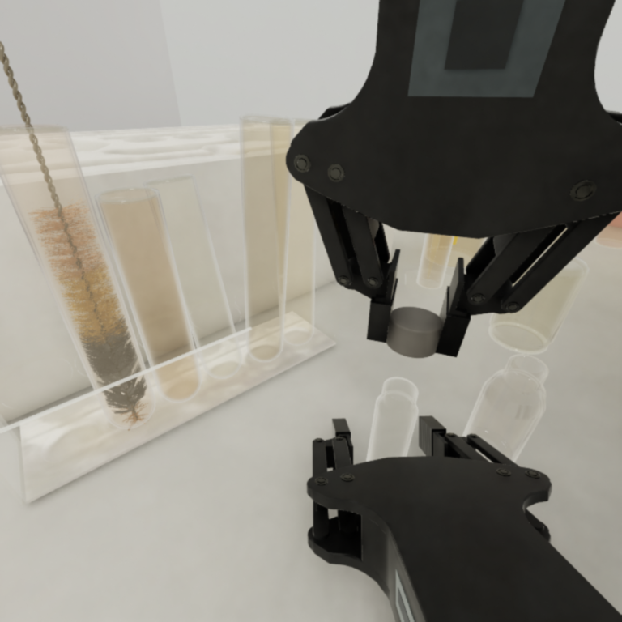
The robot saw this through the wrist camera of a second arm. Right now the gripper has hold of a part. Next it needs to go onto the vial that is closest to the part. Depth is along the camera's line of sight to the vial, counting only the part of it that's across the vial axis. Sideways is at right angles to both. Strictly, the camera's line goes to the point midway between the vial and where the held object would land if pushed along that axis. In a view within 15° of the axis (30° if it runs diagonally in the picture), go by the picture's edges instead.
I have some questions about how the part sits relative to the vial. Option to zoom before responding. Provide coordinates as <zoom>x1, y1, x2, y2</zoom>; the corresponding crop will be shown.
<zoom>330, 260, 510, 440</zoom>
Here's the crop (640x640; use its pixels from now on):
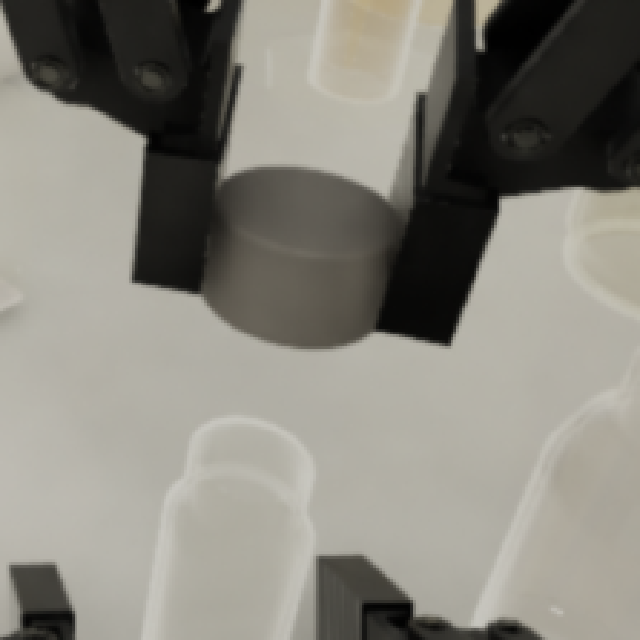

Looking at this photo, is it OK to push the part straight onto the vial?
Not yet. Tilt the part's rear end 5° nearer to the camera, pivoting on its lower end. Move the part 6 mm further from the camera. Then slide it straight on.

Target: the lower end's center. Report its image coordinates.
(288,299)

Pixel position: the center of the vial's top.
(252,451)

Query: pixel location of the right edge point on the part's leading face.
(382,320)

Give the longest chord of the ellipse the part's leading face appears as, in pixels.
187

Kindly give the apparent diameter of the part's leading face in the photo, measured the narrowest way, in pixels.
93

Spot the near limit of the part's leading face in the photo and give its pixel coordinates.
(278,348)

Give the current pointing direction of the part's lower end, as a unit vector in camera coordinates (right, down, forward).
[-0.04, 0.88, 0.47]

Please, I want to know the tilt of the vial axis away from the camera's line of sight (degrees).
47

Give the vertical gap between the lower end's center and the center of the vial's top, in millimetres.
30

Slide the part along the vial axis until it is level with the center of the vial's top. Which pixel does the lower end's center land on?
(249,483)

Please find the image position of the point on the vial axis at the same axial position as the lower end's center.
(289,270)

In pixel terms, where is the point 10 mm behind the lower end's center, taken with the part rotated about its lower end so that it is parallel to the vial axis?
(303,227)
